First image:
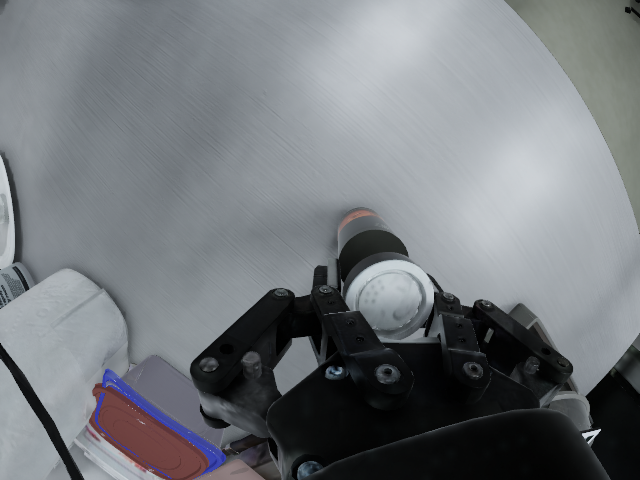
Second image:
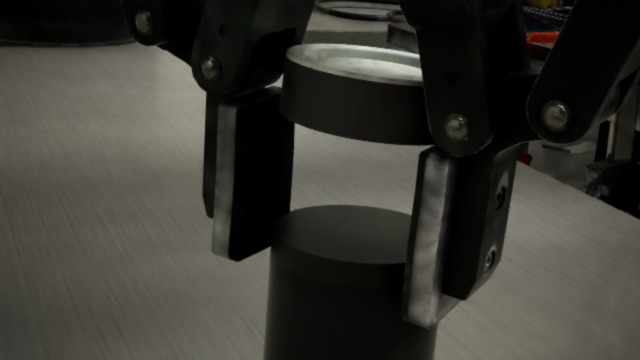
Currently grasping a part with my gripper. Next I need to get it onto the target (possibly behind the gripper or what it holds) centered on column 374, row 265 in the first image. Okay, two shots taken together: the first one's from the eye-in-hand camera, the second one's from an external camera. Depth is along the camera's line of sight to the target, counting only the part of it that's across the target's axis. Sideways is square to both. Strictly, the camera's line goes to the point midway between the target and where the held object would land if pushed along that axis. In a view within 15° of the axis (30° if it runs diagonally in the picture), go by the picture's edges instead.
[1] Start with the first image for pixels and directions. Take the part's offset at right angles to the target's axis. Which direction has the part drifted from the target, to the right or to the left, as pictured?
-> It has drifted to the right.

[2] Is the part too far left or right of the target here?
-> right

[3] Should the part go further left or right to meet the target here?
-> left

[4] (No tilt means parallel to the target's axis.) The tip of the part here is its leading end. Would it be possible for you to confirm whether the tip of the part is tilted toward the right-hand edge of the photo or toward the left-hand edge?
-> It is tilted toward the left-hand edge.

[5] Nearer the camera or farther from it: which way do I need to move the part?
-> Nearer the camera.

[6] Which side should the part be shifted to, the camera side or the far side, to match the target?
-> The camera side, 4.5 mm.

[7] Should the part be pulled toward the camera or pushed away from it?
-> pulled
